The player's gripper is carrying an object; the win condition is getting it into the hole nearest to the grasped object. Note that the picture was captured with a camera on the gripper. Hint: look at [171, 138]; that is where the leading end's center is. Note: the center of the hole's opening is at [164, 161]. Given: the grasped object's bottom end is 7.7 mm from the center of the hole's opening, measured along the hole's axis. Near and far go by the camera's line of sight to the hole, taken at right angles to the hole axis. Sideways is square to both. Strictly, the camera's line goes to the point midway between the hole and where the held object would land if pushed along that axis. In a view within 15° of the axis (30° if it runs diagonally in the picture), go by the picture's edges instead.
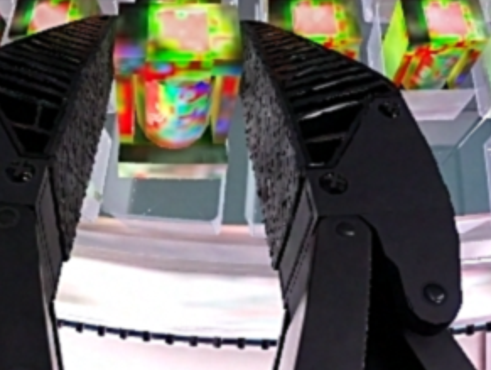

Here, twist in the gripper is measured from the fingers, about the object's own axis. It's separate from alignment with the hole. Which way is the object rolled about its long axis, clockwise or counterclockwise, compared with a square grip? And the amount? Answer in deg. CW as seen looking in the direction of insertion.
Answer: 2° counterclockwise
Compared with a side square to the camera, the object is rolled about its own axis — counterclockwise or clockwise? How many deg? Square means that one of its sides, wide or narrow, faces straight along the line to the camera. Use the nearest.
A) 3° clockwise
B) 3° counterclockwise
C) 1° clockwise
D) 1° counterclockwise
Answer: B
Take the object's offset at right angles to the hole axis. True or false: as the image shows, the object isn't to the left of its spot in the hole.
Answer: True
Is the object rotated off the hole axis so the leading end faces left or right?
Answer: left
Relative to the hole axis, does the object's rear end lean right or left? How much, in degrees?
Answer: 14° right
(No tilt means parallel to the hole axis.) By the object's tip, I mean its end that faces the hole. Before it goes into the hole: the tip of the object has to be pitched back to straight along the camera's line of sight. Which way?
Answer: Away from the lens
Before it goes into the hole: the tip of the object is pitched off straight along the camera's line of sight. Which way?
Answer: Toward the lens
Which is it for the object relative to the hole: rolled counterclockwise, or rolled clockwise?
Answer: counterclockwise
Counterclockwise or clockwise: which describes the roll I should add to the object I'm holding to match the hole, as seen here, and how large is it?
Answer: Clockwise, 8°.
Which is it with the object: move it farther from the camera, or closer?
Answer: Move it closer to the camera, 3 mm.
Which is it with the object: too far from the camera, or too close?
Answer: Too far from the camera, 3 mm.
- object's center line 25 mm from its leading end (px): [174, 93]
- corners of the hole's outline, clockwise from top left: [117, 104], [228, 110], [218, 222], [98, 211]
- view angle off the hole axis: 21°
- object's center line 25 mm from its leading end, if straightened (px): [158, 107]
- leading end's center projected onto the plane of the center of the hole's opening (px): [174, 146]
